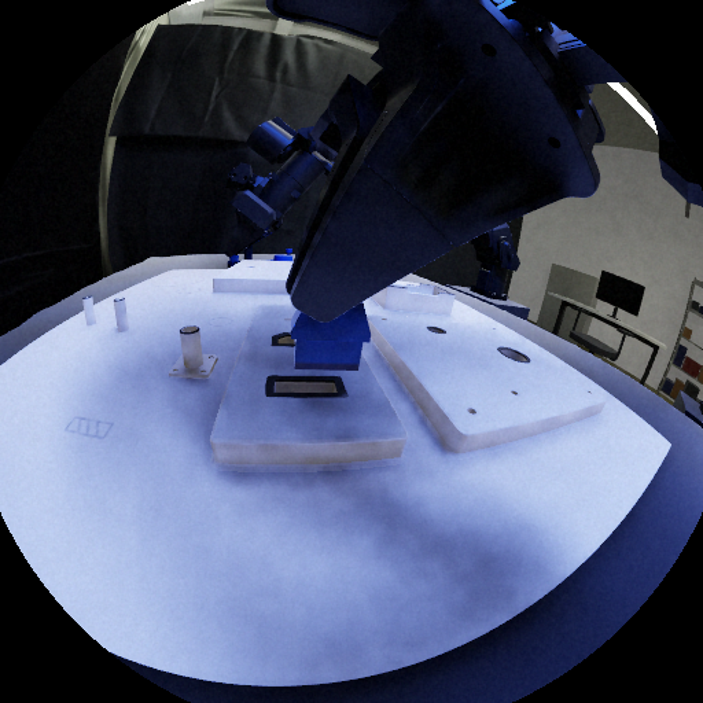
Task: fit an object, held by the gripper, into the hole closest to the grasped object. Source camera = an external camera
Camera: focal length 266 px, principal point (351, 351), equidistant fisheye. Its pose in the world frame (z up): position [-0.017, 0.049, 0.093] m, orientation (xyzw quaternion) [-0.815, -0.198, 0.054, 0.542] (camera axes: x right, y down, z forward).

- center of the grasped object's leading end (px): (325, 364)
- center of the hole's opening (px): (305, 386)
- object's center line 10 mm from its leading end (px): (329, 332)
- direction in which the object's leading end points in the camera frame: [-0.14, 0.91, 0.40]
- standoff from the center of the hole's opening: 8.3 mm
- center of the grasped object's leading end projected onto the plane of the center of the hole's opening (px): (323, 388)
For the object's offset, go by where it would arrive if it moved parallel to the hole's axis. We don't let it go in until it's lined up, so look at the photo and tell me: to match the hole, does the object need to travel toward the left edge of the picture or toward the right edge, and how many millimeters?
Toward the left edge, 5.6 mm
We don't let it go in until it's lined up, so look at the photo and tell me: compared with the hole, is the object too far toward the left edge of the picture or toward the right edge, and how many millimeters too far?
Toward the right edge, 5.6 mm
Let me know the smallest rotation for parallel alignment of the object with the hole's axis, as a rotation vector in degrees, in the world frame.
[1, 0, 0]
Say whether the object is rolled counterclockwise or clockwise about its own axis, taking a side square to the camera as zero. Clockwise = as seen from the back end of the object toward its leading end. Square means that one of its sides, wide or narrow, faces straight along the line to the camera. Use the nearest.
counterclockwise
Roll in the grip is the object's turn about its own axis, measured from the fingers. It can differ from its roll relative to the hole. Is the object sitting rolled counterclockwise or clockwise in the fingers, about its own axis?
clockwise
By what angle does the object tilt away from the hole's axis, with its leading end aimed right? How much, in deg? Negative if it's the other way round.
-1
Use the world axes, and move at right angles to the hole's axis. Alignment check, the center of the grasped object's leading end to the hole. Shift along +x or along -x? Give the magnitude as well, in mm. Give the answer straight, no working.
-x, 5.2 mm
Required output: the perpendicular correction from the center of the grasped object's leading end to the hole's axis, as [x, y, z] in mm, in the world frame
[-5.2, -2.0, 0.0]
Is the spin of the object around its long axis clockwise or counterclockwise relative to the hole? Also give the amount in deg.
0 degrees
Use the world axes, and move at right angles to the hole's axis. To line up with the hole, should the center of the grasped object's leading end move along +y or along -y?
-y
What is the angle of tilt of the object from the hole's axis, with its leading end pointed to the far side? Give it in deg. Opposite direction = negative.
-1
